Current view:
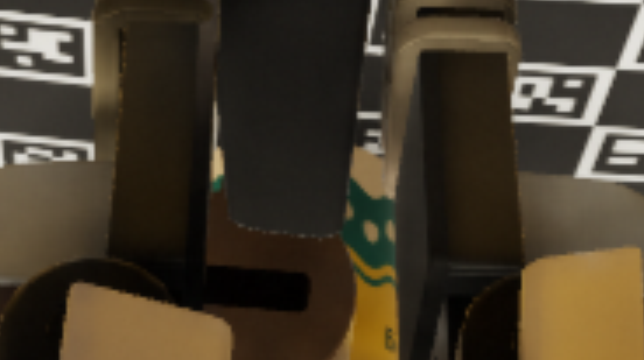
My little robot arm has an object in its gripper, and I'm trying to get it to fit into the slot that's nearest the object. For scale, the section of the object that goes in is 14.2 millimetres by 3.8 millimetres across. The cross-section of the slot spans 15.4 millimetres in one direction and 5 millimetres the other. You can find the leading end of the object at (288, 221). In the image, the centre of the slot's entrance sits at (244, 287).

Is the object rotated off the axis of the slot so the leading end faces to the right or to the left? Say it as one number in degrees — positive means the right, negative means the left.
0.4
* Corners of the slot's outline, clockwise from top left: (181, 262), (311, 273), (308, 313), (176, 301)
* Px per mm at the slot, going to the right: 8.6
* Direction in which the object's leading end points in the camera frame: [-0.05, 0.52, 0.86]
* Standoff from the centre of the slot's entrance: 17 mm
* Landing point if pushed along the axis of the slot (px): (286, 282)
